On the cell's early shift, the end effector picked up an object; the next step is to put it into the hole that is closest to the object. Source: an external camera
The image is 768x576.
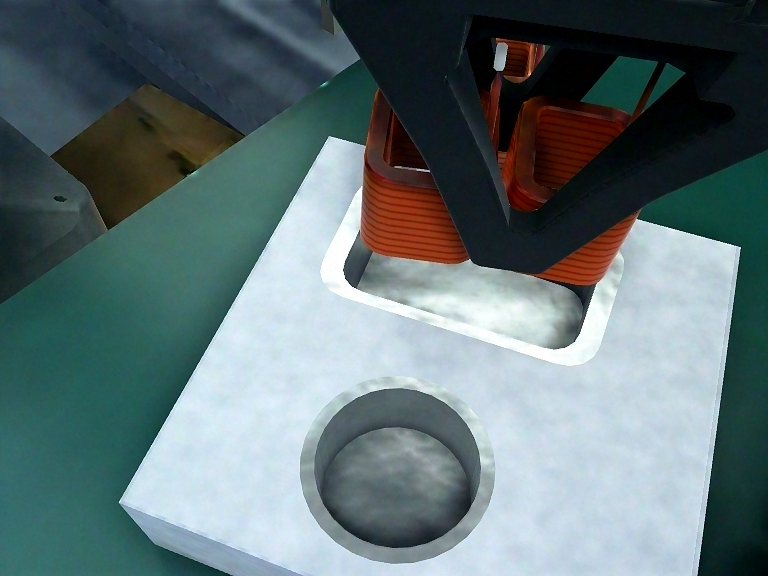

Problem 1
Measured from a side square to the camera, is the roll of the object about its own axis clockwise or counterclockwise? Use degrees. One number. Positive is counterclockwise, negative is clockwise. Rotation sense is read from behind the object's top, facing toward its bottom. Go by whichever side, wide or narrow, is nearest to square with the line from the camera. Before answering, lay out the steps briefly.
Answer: Across its bottom, its midline runs from (364, 198) to (609, 235)
Square to the camera, that would run from (368, 185) to (608, 249)
So it's rolled about 8° counterclockwise
So: 8

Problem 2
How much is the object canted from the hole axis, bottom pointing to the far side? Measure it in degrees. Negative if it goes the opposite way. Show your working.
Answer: If it were straight, the object would be seen about 40° from end-on
It's seen about 42° from end-on
Its top leans 42 - 40 = 2° to the far side, so its bottom points to the near side
So: -2

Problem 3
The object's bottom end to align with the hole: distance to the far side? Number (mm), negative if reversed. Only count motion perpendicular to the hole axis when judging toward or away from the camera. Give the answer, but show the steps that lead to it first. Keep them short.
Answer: Bottom at (486, 216), hole at (472, 263)
Gap along the axis ≈ 12.2 mm
Pushed straight in, it lands at (480, 250)
Its miss has a component of 13.7 px to the far side
Scale that way ≈ 3.49 px/mm
Offset = 13.7 / 3.49 = 3.9 mm
So: -3.9

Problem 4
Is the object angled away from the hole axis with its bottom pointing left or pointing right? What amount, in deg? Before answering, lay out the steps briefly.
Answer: Bottom at (486, 216)
30 mm back along its center line: (516, 110)
If it were straight, that would be at (505, 112)
The difference has a component of 10.4 px right
At about 5.46 px/mm, that's 10.4 / 5.46 = 1.9 mm
Its top leans asin(1.9 / 30) = 4° that way, so its bottom points left
So: left, 4°

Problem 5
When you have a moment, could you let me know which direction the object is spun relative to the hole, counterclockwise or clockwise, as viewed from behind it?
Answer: Counterclockwise

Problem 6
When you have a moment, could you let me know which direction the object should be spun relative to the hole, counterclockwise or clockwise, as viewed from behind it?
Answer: Clockwise

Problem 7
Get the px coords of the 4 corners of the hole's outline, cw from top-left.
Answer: (382, 182), (606, 244), (577, 358), (333, 282)

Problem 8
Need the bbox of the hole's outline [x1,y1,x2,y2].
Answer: [333, 182, 606, 358]

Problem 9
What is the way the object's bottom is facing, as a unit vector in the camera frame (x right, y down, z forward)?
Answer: [-0.07, 0.58, 0.81]

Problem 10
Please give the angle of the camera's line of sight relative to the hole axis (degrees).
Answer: 37°
